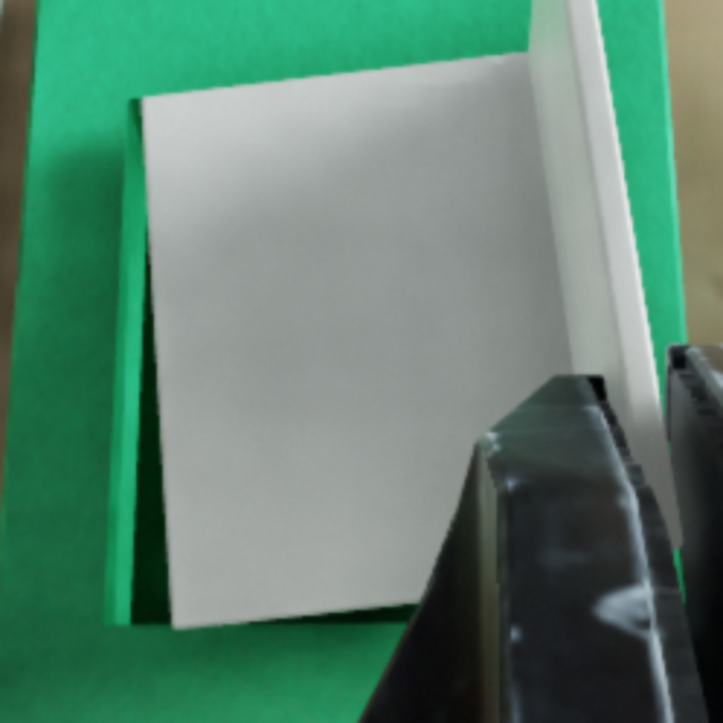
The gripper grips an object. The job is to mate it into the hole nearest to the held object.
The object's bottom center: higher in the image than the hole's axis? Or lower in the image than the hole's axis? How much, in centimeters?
Higher, 0.1 cm
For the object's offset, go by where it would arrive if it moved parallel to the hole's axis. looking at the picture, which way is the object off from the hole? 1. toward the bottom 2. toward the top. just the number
2
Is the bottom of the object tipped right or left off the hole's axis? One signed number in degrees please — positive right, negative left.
6
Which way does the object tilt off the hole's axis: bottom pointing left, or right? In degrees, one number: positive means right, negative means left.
6
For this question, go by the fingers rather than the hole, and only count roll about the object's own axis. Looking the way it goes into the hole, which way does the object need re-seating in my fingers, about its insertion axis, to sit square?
Clockwise
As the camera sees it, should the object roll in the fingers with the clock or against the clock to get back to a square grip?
with the clock
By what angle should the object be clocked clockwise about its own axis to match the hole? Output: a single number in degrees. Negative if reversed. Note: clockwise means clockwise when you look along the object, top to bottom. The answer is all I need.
6
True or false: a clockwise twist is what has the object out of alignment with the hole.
False
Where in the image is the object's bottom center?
(372, 328)
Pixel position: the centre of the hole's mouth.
(331, 347)
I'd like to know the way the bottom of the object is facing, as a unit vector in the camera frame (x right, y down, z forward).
[0.05, 0.32, 0.94]
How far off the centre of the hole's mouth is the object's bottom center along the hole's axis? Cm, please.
Unclear when looking along the axis: about 0 to 1.1 cm. A look from the side would help.
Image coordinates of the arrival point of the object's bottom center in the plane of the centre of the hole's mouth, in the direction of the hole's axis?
(370, 339)
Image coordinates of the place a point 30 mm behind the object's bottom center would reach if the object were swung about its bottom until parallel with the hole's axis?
(394, 229)
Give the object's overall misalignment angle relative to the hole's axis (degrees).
6 deg
